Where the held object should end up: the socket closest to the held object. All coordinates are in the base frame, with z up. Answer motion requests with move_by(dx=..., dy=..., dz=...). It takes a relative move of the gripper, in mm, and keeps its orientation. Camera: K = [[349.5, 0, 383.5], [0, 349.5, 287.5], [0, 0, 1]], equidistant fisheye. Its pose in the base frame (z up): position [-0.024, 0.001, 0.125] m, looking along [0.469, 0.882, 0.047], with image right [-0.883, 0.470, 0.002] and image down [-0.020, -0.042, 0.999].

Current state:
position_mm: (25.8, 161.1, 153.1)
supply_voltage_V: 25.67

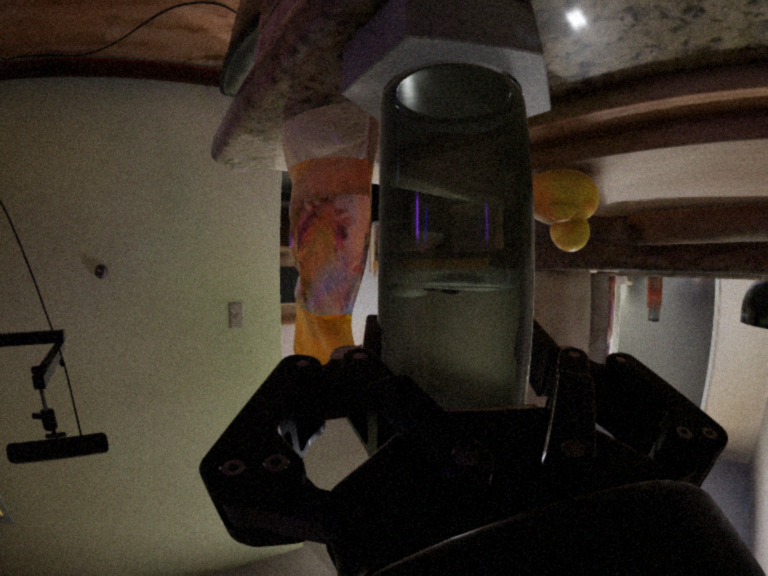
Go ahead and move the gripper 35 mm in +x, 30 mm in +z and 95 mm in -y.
move_by(dx=35.0, dy=-95.0, dz=30.0)
